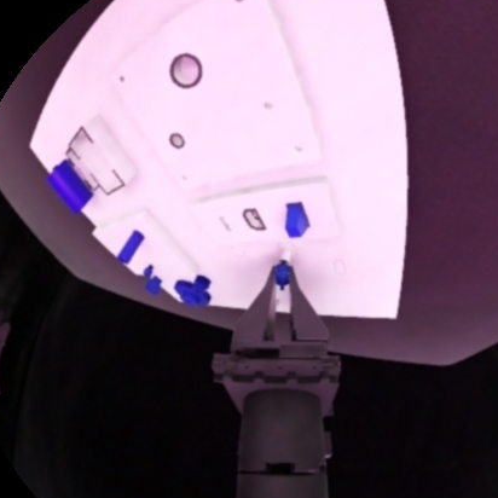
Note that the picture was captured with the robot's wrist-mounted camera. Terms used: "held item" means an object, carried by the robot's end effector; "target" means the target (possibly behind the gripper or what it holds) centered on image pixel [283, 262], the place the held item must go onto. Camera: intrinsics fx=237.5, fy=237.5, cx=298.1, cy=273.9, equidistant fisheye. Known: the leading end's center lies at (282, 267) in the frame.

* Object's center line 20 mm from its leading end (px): (282, 287)
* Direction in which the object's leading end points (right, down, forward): [-0.01, -0.84, 0.54]
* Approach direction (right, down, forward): [0.21, -0.83, 0.52]
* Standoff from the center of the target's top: 2.5 mm
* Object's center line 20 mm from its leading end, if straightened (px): (276, 287)
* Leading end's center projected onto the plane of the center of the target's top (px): (283, 265)

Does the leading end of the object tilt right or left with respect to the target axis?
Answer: Left

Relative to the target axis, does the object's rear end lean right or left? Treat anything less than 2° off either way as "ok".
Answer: Right

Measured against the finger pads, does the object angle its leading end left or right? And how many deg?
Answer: 0°

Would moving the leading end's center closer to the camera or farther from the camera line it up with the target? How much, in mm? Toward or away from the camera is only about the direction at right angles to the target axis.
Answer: Closer, 4.1 mm
